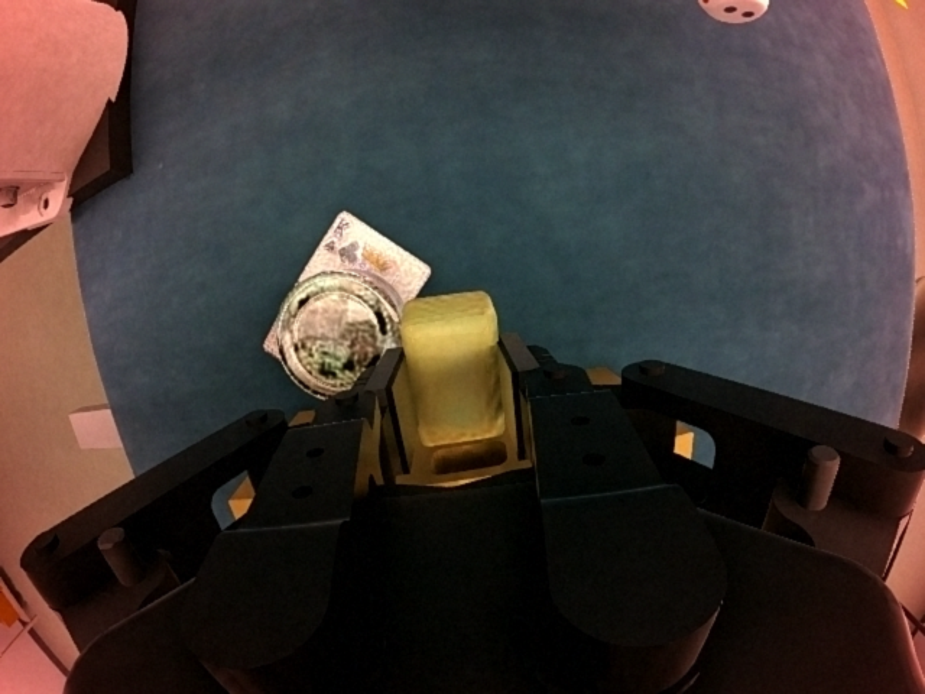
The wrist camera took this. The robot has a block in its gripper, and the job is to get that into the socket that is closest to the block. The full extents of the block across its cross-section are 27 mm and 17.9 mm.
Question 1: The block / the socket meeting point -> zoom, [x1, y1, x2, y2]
[310, 280, 620, 590]
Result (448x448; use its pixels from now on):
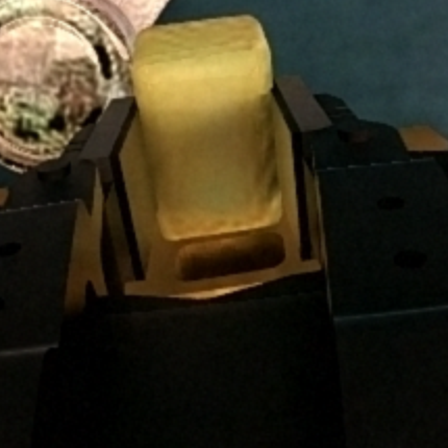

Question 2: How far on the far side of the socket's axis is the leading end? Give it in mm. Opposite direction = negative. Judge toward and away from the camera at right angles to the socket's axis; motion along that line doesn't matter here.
-12

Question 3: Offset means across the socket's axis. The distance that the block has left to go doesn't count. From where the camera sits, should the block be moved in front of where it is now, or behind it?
behind

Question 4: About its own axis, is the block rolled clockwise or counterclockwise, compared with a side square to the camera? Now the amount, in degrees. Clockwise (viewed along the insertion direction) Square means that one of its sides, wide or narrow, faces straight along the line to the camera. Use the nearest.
Clockwise, 1°

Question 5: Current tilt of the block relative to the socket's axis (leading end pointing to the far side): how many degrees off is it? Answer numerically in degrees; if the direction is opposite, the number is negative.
10

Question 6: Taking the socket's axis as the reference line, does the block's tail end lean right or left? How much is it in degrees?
0°
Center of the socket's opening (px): x=230, y=255
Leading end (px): x=222, y=218
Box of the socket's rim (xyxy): [174, 232, 285, 281]
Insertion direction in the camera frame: [0.14, 0.96, 0.23]
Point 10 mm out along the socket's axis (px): x=224, y=220
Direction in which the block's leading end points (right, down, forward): [0.12, 0.91, 0.39]
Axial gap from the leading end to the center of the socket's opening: 16 mm
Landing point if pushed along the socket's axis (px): x=232, y=280
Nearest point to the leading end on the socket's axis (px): x=221, y=197
